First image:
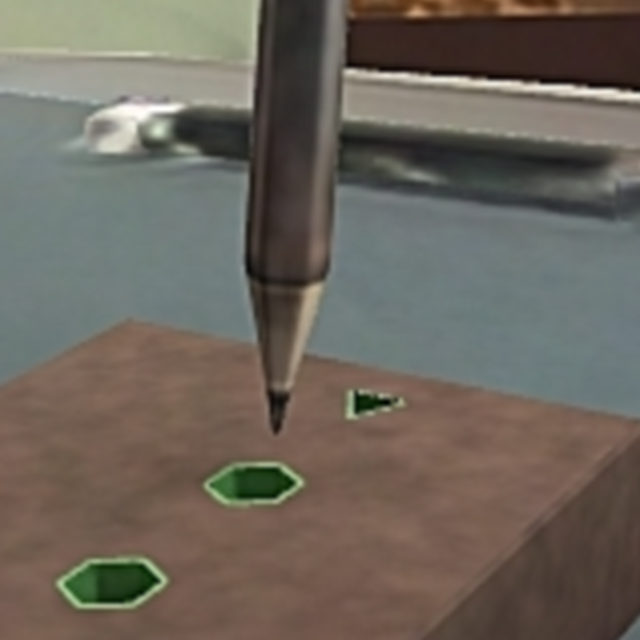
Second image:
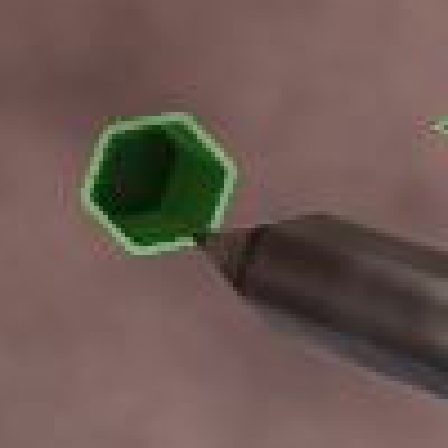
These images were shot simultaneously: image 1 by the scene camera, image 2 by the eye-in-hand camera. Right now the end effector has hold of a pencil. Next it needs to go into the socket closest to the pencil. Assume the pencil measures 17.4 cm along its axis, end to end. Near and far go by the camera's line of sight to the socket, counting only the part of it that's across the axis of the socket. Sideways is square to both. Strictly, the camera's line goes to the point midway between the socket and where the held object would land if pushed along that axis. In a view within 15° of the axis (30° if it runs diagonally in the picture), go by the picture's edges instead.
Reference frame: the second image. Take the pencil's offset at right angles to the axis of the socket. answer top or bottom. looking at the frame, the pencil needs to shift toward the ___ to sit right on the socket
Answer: top
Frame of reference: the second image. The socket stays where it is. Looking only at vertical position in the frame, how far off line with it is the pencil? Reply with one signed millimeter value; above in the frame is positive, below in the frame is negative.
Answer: -1.8 mm
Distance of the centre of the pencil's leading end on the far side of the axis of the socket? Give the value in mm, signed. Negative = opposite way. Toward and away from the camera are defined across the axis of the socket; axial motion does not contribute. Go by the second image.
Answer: +1.8
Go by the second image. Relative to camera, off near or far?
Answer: Far
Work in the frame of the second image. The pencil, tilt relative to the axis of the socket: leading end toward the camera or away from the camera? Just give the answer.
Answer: toward
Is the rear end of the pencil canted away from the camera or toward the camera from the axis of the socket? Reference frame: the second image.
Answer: away
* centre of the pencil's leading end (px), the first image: [276, 432]
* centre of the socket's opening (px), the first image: [253, 483]
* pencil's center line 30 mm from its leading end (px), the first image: [298, 88]
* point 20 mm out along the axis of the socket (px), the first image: [242, 265]
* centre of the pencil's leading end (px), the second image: [195, 236]
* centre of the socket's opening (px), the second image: [159, 184]
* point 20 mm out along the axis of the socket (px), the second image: [251, 229]
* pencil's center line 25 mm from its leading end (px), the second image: [382, 303]
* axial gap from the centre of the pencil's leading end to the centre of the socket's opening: 5.2 mm
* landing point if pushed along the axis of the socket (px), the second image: [172, 225]
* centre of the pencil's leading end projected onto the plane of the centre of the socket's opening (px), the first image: [278, 488]
